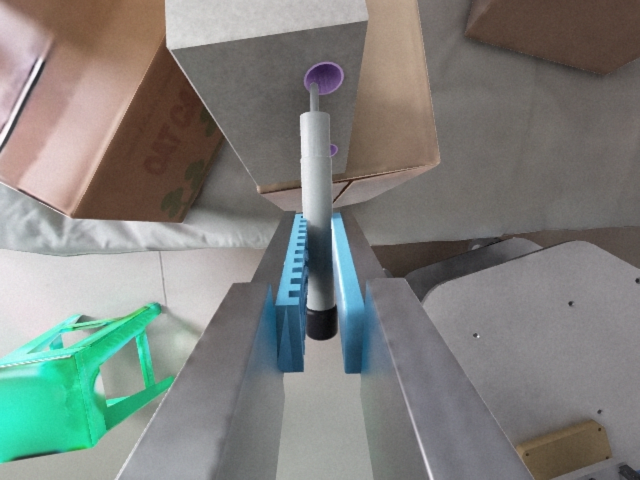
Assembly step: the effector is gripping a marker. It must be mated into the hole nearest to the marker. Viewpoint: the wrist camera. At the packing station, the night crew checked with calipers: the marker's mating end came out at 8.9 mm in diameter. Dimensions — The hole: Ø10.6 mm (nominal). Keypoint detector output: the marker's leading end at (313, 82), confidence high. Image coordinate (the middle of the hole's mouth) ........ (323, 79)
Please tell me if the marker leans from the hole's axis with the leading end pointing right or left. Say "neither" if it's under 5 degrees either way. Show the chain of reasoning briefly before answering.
Leading end at (313, 82)
50 mm back along its center line: (319, 247)
If it were straight, that would be at (341, 245)
The difference has a component of 26.6 px left
At about 3.4 px/mm, that's 26.6 / 3.4 = 7.8 mm
Its back end leans asin(7.8 / 50) = 9° that way, so its leading end points right
Final answer: right

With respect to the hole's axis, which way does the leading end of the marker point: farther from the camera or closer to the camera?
closer

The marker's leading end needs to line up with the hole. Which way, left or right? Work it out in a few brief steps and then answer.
Leading end at (313, 82), hole at (323, 79)
Gap along the axis ≈ 0.2 mm
Pushed straight in, it lands at (313, 82)
Its miss has a component of 10.3 px left
Scale that way ≈ 3.38 px/mm
Offset = 10.3 / 3.38 = 3.0 mm
Final answer: right
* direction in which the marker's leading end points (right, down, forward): [-0.03, -0.99, -0.15]
